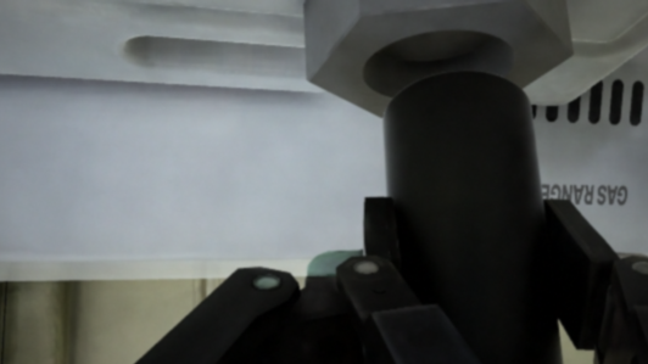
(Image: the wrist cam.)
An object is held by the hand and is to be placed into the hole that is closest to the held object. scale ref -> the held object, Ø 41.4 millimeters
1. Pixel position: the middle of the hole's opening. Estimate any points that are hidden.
(438, 69)
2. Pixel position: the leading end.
(455, 115)
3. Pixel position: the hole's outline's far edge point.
(441, 99)
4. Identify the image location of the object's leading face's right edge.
(530, 107)
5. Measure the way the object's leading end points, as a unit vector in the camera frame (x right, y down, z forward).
[-0.01, -0.89, 0.46]
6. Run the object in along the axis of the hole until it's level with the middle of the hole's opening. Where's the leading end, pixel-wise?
(450, 66)
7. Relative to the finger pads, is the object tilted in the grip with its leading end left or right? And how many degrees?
0°
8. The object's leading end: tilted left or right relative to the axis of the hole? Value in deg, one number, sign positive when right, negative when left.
1
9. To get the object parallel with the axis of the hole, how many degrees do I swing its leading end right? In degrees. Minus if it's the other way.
-1
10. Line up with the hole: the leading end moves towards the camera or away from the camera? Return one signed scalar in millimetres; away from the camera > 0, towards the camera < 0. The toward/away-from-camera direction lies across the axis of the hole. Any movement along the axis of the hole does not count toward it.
0.8
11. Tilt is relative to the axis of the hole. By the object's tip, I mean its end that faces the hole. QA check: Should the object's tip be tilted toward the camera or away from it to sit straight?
The tip should be tilted 14° toward the camera.
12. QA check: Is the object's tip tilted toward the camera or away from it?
The tip is tilted 14° away from the camera.
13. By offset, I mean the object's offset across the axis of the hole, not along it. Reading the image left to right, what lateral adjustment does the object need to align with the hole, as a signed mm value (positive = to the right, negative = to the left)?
-3.7 mm
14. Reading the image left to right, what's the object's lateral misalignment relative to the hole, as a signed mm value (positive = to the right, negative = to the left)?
+3.7 mm
